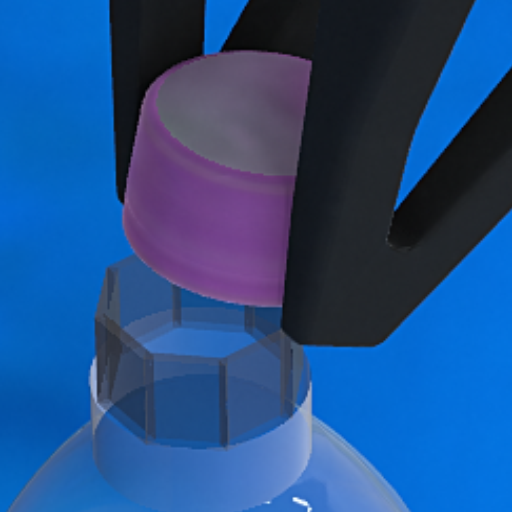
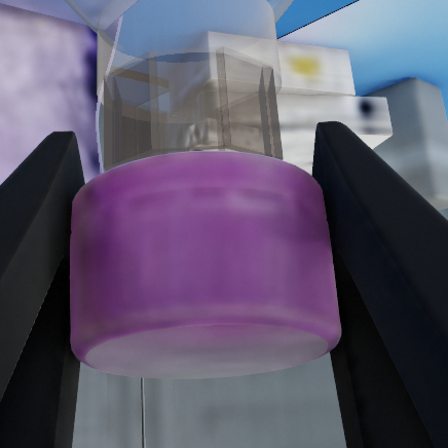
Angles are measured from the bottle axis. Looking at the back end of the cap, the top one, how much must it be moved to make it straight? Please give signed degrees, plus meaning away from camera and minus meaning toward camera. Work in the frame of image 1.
-5°

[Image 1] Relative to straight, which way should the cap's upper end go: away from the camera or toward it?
Its upper end should go toward the camera.

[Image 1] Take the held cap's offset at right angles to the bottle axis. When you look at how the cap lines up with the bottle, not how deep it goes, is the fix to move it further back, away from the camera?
No

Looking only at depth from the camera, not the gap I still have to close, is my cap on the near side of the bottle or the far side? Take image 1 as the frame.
It's on the far side.

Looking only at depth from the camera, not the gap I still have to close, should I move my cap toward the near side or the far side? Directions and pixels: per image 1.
Toward the near side.

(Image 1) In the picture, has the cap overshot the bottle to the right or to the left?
It has overshot to the right.

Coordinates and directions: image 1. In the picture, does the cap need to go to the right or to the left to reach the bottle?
It needs to go to the left.

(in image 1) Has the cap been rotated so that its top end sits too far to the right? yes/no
yes

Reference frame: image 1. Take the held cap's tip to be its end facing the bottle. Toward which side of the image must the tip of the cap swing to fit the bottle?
Right

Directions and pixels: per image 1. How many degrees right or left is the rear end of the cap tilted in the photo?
8° right.
